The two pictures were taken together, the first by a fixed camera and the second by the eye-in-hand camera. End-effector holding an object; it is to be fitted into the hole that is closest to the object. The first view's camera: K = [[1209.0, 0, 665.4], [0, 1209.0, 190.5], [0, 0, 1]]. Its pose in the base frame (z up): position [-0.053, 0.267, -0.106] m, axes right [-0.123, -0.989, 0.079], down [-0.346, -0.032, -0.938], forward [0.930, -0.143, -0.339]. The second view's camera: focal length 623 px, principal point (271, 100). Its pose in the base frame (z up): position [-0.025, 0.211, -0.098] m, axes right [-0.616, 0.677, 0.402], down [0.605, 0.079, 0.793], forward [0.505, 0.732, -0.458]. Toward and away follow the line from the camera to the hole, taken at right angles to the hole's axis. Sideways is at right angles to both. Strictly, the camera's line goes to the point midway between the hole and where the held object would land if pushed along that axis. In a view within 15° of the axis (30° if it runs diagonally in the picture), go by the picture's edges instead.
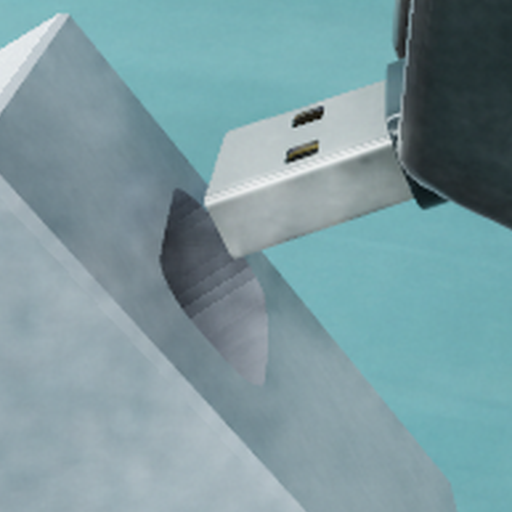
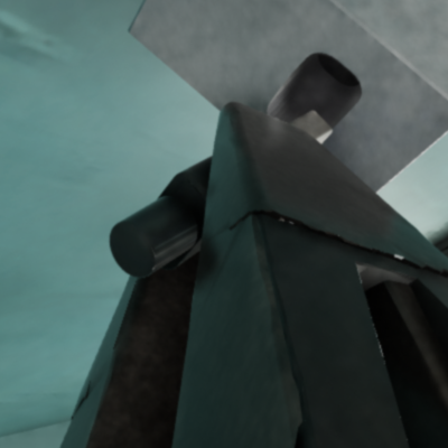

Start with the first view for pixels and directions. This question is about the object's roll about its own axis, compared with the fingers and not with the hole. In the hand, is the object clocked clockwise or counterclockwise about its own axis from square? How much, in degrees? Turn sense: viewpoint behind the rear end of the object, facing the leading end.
counterclockwise, 1 degree

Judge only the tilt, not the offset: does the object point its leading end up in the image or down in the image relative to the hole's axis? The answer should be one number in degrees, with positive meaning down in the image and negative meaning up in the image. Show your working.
Leading end at (230, 192)
10 mm back along its center line: (376, 143)
If it were straight, that would be at (360, 111)
The difference has a component of 36.0 px down in the image
At about 15.29 px/mm, that's 36.0 / 15.29 = 2.4 mm
Its rear end leans asin(2.4 / 10) = 14° that way, so its leading end points up in the image
Answer: -14

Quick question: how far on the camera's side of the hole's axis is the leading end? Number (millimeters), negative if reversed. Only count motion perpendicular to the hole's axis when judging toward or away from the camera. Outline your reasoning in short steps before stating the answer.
The first view: leading end at (230, 192), hole at (218, 282)
The second view: leading end at (300, 144), hole at (311, 102)
Let g be the gap along the axis, d the offset away from the first view's camera, and s the offset downward in the first view
s ≈ -4.4 mm
In the first view it looks 3.8 mm out along the axis: 0.96 g + 0.26 d + 0.01 s = 3.8
In the second view it looks 6.1 mm out along the axis: 0.6 g + 0.76 d - 0.26 s = 6.1
Solving: g = 2.8 mm, d = 4.3 mm
Answer: -4.3

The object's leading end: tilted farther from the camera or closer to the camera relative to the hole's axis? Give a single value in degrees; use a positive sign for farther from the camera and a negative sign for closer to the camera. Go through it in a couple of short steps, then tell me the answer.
If it were straight, the object would be seen about 77° from end-on
It's seen about 75° from end-on
Its rear end leans 77 - 75 = 2° closer to the camera, so its leading end points farther from the camera
Answer: +2
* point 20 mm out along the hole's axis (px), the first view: (488, 112)
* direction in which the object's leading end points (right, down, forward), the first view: [-0.94, 0.32, -0.07]
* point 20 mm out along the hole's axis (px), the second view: (252, 175)
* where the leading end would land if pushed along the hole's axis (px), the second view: (308, 135)
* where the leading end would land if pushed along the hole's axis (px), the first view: (193, 216)

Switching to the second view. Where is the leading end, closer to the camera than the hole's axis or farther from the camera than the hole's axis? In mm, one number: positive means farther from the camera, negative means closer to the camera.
+5.5

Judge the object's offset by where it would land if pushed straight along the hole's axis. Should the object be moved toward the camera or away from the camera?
toward the camera
